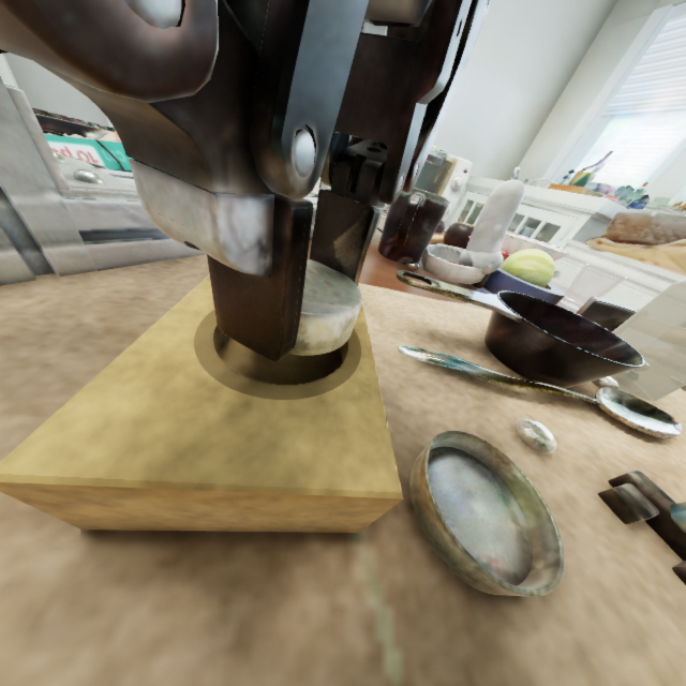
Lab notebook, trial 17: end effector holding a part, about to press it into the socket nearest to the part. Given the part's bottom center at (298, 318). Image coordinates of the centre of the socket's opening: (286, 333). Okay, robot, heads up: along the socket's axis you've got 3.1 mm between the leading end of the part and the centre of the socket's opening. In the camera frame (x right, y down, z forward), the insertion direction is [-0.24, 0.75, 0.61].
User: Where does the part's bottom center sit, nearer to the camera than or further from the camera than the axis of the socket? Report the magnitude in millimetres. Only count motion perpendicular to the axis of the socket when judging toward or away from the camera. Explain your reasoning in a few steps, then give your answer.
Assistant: Bottom at (298, 318), socket at (286, 333)
Gap along the axis ≈ 3.1 mm
Pushed straight in, it lands at (297, 325)
Its miss has a component of 9.2 px further from the camera
Scale that way ≈ 1.63 px/mm
Offset = 9.2 / 1.63 = 5.6 mm
Answer: 5.6 mm further

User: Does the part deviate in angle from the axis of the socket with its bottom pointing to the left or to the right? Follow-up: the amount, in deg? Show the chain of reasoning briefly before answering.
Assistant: Bottom at (298, 318)
10 mm back along its center line: (302, 295)
If it were straight, that would be at (302, 295)
The difference has a component of 0.5 px to the right
At about 2.96 px/mm, that's 0.5 / 2.96 = 0.2 mm
Its tail end leans asin(0.2 / 10) = 1° that way, so its bottom points to the left
Answer: 1° left

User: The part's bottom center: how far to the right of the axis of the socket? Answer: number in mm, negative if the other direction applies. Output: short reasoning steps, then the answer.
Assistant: Bottom at (298, 318), socket at (286, 333)
Gap along the axis ≈ 3.1 mm
Pushed straight in, it lands at (297, 325)
Its miss has a component of 9.8 px to the right
Scale that way ≈ 2.78 px/mm
Offset = 9.8 / 2.78 = 3.5 mm
Answer: 3.5
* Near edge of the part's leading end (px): (295, 356)
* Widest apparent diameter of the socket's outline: 135 px
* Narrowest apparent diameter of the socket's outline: 84 px
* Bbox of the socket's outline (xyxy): [213, 299, 348, 384]
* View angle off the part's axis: 56°
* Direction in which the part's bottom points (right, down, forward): [-0.26, 0.76, 0.60]
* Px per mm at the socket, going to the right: 2.9
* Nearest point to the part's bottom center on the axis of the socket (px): (287, 326)
